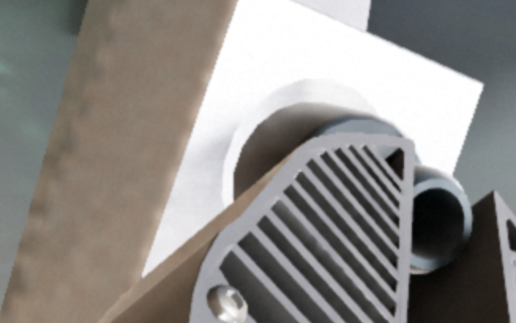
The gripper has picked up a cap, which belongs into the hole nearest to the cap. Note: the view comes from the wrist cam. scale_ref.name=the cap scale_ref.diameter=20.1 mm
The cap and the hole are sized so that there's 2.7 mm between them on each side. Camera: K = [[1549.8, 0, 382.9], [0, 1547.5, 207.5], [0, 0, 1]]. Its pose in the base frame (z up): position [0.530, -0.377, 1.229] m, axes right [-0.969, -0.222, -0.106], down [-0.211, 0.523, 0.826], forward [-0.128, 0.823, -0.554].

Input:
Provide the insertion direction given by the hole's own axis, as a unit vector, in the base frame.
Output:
[0.48, 0.69, -0.54]
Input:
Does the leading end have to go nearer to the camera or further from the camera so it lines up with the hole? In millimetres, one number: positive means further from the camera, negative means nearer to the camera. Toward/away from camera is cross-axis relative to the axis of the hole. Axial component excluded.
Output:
+4
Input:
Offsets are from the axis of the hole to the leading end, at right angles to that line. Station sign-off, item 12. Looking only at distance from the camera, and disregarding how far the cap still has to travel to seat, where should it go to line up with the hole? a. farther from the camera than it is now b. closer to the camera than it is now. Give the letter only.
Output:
a
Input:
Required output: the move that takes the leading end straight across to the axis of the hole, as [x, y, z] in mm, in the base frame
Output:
[-3.2, 1.2, -1.4]
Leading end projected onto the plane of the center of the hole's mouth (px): (285, 175)
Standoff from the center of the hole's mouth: 4 mm
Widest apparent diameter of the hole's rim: 200 px
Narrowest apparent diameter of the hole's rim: 166 px
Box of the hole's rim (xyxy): [222, 78, 392, 274]
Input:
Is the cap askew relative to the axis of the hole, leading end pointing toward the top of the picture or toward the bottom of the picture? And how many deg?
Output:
0 degrees
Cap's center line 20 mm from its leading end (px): (382, 207)
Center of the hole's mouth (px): (310, 177)
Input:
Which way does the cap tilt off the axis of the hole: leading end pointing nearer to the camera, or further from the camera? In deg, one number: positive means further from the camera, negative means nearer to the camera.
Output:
+5
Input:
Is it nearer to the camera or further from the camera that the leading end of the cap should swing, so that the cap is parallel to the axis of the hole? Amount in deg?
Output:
Nearer, 5 degrees
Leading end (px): (303, 181)
